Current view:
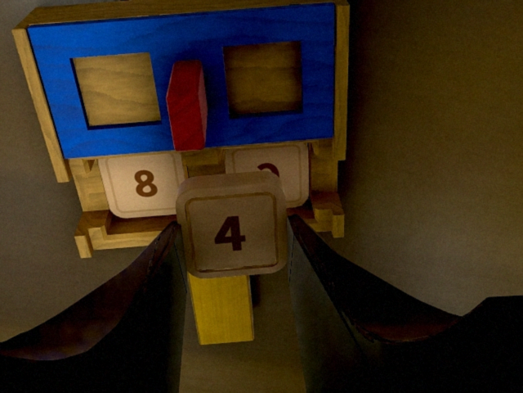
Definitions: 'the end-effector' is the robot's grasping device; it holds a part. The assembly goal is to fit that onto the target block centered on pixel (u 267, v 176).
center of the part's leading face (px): (233, 218)
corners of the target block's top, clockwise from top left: (222, 142), (308, 135), (309, 207), (230, 213)
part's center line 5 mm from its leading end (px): (233, 228)
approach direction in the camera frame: [-0.05, -0.55, 0.84]

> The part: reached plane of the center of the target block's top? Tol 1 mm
no
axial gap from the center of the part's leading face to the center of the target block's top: 38.9 mm
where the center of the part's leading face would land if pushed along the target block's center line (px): (231, 150)

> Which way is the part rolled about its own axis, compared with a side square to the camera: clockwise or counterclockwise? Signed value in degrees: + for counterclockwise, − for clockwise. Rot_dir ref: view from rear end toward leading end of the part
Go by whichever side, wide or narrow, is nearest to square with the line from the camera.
3

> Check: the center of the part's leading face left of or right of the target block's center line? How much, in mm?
left, 11.3 mm

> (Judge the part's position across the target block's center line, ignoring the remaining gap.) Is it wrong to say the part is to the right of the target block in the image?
Yes

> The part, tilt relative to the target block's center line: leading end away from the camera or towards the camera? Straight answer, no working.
away

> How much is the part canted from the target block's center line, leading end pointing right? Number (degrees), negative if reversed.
-1

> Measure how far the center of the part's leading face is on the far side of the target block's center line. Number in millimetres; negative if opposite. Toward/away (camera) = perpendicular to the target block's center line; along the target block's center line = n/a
-11.0
